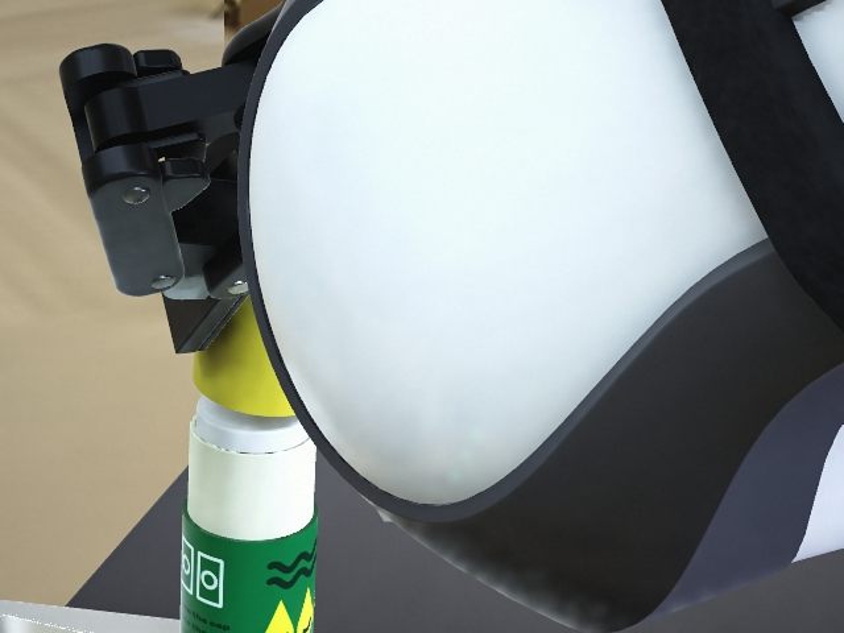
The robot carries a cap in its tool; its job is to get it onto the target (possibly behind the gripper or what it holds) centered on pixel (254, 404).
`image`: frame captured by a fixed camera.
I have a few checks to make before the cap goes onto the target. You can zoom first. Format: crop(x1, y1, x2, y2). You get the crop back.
crop(150, 250, 370, 470)
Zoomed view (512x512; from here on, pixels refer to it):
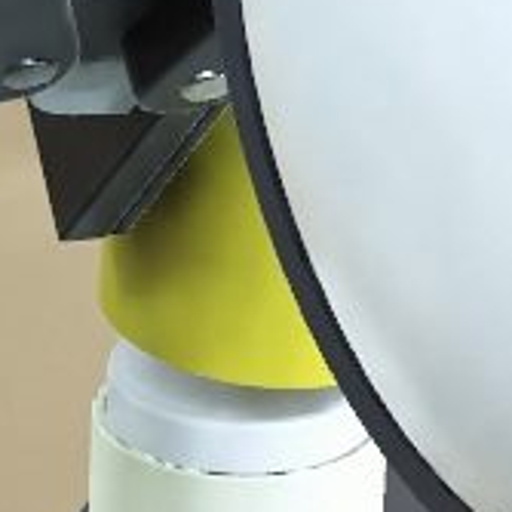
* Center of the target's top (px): [241, 360]
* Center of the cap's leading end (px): [266, 304]
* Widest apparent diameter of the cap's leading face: 338 px
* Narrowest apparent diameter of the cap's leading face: 167 px
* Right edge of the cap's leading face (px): [435, 318]
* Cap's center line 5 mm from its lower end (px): [271, 256]
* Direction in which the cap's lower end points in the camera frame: [-0.11, 0.88, 0.47]
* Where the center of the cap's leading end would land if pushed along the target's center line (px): [264, 352]
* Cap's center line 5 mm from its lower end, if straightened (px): [268, 255]
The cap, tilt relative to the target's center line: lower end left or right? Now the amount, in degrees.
Left, 3.2°
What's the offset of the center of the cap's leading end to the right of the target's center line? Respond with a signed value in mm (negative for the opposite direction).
2.1
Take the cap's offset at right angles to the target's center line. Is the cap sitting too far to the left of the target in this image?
No
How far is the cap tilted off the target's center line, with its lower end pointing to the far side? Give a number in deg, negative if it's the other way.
2.8
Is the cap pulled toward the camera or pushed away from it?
pushed
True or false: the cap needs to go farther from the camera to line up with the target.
False
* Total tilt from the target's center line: 4.3°
